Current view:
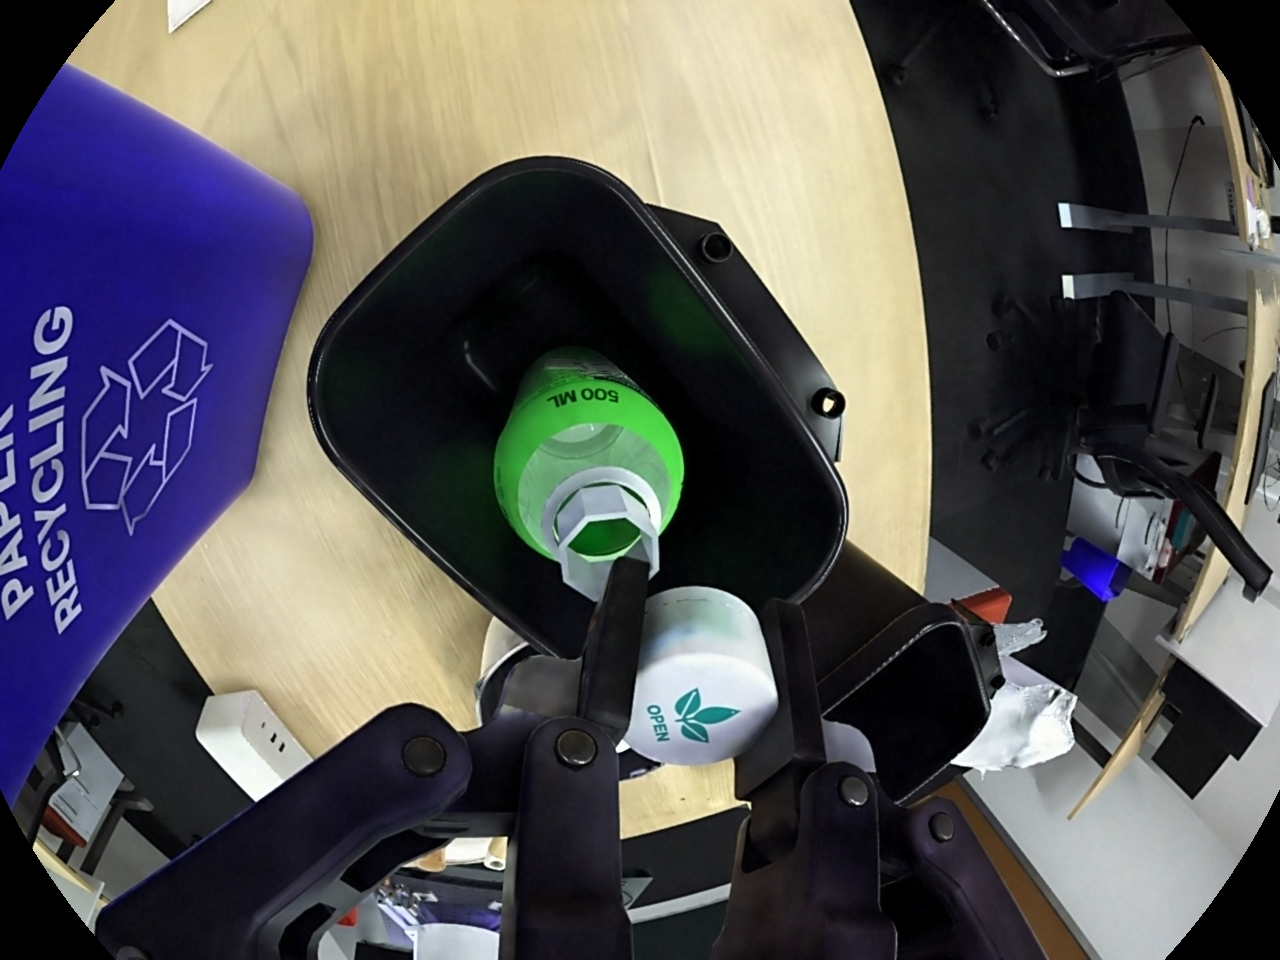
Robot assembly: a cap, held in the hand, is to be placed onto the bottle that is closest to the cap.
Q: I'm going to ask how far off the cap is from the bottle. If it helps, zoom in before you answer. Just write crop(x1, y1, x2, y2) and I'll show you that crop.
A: crop(490, 410, 810, 730)
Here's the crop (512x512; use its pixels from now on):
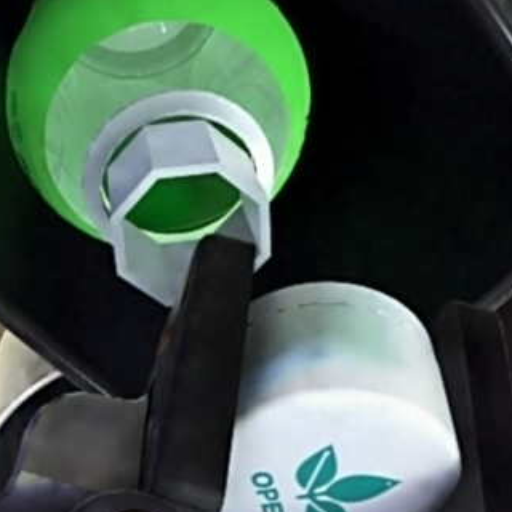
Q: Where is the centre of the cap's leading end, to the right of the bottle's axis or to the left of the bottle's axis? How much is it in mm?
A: right, 10.1 mm
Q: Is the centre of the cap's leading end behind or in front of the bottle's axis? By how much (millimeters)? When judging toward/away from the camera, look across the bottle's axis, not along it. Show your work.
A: Leading end at (319, 376), bottle at (192, 237)
Gap along the axis ≈ 22.5 mm
Pushed straight on, it lands at (281, 285)
Its miss has a component of 73.9 px away from the viewer
Scale that way ≈ 5.68 px/mm
Offset = 73.9 / 5.68 = 13.0 mm
Final answer: behind, 13.0 mm
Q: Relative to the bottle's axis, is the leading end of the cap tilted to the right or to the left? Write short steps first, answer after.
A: Leading end at (319, 376)
20 mm back along its center line: (328, 488)
If it were straight, that would be at (366, 485)
The difference has a component of 36.7 px to the left
At about 9.22 px/mm, that's 36.7 / 9.22 = 4.0 mm
Its rear end leans asin(4.0 / 20) = 12° that way, so its leading end points to the right
Final answer: right
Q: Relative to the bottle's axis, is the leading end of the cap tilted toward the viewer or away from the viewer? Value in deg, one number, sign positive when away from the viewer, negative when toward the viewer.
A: +4
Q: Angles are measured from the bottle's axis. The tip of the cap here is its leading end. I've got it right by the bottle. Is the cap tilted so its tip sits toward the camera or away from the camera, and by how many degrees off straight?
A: Tip away from the camera, 4°
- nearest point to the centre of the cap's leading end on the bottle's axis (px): (215, 327)
